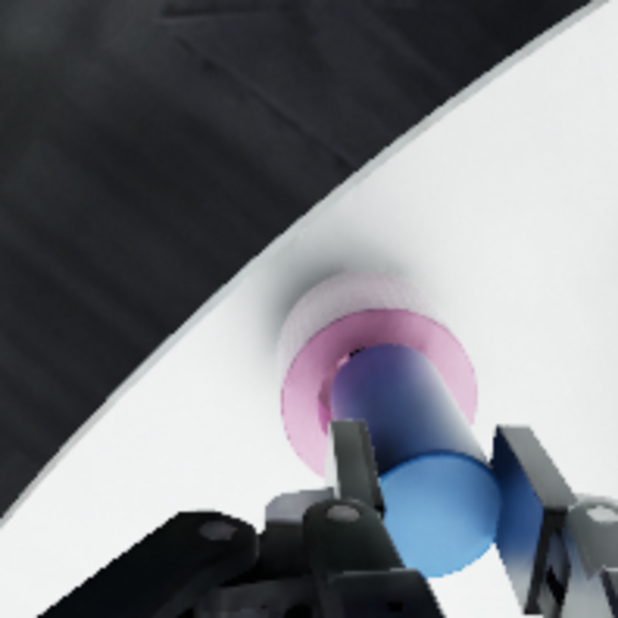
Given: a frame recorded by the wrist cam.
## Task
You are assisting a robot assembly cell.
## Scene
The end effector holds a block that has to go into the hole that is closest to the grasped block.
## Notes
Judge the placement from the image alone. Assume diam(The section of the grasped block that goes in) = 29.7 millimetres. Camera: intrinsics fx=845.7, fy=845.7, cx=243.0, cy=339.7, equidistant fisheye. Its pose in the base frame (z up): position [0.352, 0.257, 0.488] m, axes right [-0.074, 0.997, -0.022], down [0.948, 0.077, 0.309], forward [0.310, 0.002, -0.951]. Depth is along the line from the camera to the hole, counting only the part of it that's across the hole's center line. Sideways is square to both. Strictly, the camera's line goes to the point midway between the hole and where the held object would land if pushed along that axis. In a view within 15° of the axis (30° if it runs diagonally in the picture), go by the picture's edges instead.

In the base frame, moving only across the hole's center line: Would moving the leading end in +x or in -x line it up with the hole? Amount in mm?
+x, 4.0 mm
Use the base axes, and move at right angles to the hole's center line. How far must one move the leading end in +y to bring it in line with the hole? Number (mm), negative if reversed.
-0.4
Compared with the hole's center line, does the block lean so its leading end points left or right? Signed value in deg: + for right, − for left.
0
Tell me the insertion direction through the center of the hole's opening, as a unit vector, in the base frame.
[0.00, 0.00, -1.00]
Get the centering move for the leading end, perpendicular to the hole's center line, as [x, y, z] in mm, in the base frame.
[4.0, -0.4, 0.0]
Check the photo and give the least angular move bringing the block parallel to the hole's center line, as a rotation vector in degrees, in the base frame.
[1, -1, 0]
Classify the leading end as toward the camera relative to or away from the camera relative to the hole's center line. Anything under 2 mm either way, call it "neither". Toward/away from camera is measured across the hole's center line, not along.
toward
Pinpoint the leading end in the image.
(386, 395)
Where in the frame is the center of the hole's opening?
(381, 405)
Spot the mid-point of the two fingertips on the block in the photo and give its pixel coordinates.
(425, 466)
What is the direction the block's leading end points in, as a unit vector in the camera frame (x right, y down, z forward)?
[0.01, -0.33, 0.94]
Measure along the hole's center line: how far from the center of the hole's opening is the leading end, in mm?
3.1 mm
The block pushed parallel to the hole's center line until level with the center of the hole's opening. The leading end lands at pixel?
(384, 391)
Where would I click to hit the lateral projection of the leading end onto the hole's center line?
(382, 409)
